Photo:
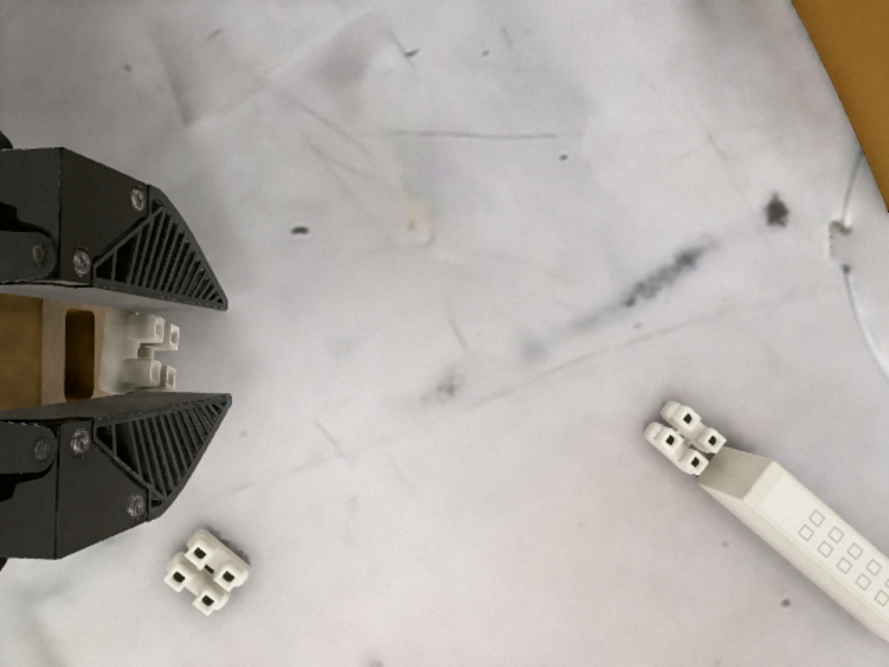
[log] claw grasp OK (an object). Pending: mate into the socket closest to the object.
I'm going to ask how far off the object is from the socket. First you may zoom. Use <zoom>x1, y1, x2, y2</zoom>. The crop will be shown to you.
<zoom>10, 310, 180, 480</zoom>
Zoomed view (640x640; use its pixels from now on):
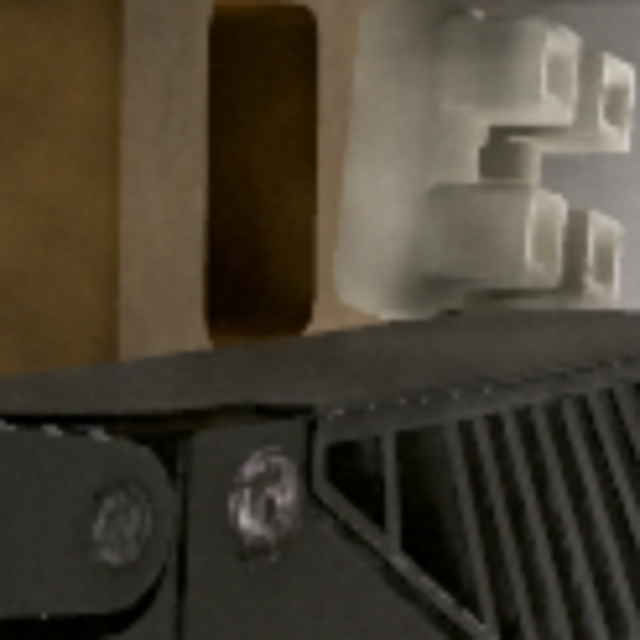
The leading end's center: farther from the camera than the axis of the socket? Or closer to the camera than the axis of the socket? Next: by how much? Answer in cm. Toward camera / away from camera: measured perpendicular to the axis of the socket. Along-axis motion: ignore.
0.31 cm closer
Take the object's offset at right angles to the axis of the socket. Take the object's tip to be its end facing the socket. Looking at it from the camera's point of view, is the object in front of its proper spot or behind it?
front
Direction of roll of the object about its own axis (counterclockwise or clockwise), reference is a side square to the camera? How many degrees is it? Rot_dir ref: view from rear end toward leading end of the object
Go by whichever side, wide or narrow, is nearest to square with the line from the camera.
11° clockwise
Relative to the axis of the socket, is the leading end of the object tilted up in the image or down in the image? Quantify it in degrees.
0°
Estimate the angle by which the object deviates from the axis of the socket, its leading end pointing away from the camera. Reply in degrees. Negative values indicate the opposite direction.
8
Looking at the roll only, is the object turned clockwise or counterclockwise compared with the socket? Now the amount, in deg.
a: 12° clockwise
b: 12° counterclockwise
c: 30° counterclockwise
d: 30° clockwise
a
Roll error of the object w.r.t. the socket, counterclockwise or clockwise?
Clockwise
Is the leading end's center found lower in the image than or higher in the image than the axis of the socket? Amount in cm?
0.02 cm higher
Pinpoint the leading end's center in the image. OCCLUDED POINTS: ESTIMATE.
(393, 168)
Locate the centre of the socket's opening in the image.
(264, 170)
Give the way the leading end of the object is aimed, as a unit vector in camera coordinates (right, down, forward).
[-1.00, 0.01, 0.02]
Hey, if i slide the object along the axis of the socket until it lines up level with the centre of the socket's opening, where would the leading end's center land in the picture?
(247, 168)
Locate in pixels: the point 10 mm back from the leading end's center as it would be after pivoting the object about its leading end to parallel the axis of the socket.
(535, 168)
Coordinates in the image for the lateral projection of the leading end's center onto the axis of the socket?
(408, 170)
